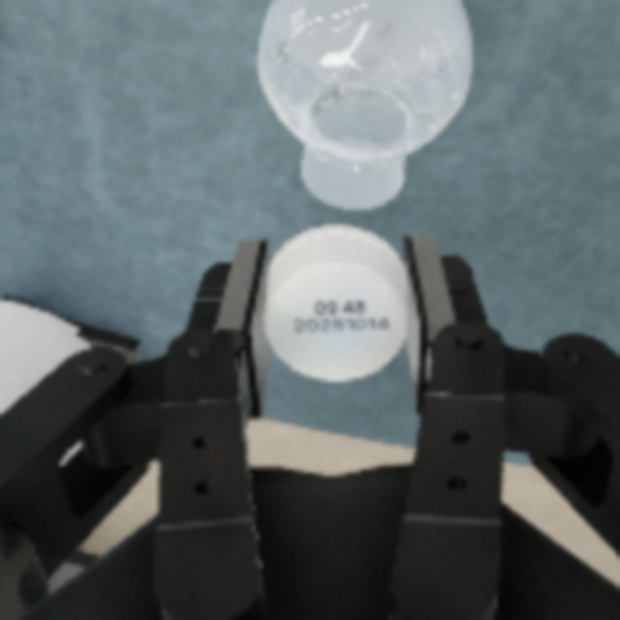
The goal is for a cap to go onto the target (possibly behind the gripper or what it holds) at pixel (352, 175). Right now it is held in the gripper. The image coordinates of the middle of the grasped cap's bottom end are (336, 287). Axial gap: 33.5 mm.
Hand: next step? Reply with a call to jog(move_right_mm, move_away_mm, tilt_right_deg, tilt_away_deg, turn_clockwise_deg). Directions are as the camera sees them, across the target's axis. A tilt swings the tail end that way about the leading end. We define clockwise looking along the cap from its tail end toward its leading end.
jog(0.5, -0.3, -4, 23, 0)
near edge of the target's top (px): (356, 138)
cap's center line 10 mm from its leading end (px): (336, 313)
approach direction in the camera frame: [0.11, -0.66, 0.74]
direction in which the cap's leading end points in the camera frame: [0.03, -0.33, 0.94]
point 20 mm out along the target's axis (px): (344, 239)
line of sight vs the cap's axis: 31.9°
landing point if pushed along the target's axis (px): (350, 176)
